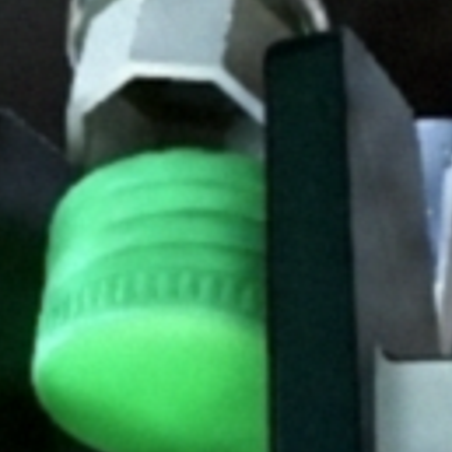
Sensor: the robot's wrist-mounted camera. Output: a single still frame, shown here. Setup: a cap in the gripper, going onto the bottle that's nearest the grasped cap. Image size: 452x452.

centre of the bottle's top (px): (173, 152)
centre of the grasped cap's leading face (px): (202, 231)
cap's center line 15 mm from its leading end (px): (188, 382)
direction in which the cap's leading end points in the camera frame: [0.12, -0.76, 0.64]
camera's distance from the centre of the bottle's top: 14.6 cm

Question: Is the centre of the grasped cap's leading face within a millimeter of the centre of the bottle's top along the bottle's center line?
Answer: no
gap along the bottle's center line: 7.1 mm
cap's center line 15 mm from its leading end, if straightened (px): (182, 356)
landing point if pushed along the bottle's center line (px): (210, 179)
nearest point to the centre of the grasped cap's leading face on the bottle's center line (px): (163, 204)

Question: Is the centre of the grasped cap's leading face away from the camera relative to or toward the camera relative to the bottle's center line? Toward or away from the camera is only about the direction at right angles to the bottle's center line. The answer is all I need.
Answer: away

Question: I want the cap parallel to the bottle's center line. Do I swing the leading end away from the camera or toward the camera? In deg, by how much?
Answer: away, 12 deg

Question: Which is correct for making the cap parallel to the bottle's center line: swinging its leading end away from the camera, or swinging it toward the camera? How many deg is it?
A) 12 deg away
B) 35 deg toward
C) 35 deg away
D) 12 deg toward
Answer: A

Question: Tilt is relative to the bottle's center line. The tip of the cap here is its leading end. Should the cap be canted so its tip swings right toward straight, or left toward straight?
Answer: Right

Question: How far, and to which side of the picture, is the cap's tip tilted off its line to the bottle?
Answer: 3° to the left
